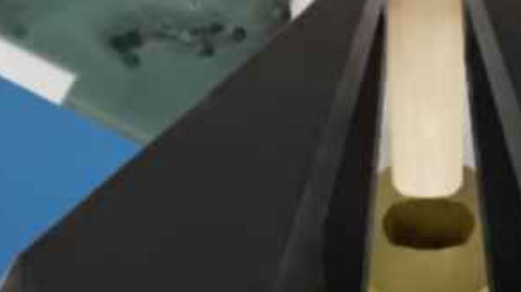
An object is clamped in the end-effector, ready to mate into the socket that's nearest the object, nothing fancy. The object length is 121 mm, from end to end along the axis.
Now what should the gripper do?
It's lined up and straight, so slide it straight in.
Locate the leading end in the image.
(427, 186)
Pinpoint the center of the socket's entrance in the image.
(428, 223)
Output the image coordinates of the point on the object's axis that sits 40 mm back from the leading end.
(425, 24)
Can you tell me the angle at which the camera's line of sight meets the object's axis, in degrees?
42°
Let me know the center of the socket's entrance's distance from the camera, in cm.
16.1 cm
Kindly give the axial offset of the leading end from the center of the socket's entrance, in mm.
12 mm
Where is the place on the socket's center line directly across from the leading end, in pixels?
(427, 180)
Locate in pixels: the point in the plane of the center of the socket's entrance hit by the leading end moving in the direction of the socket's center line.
(428, 229)
